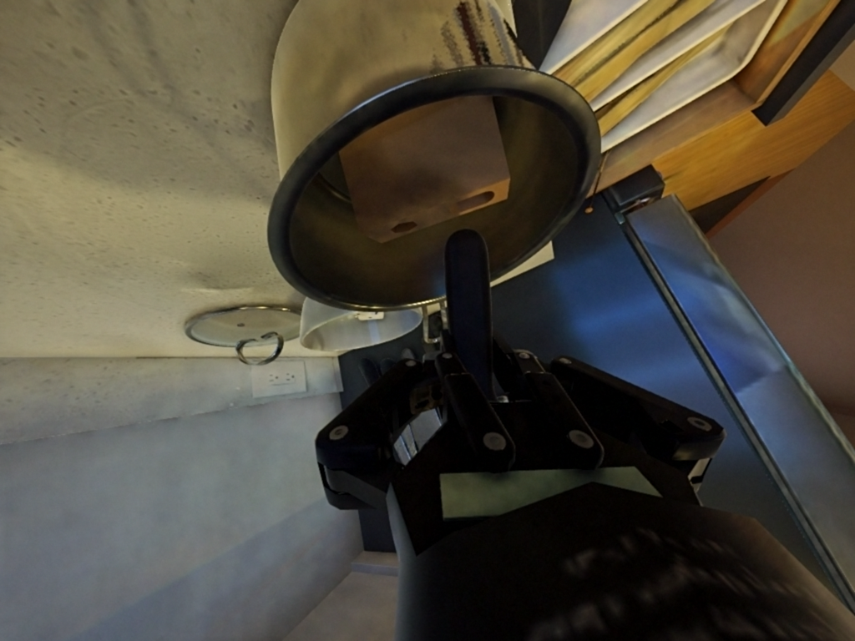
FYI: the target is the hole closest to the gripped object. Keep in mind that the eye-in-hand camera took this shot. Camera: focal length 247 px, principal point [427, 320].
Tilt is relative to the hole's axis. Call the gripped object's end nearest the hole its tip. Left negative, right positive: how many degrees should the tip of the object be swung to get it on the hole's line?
-9°

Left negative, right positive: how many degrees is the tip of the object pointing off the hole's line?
9°

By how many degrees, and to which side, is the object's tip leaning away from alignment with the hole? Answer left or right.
9 degrees, right

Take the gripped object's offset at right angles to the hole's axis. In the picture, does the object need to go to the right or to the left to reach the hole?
It needs to go to the right.

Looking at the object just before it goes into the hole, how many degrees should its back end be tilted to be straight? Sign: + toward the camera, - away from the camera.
-14°

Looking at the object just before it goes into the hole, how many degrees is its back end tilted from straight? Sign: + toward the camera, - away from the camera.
+14°
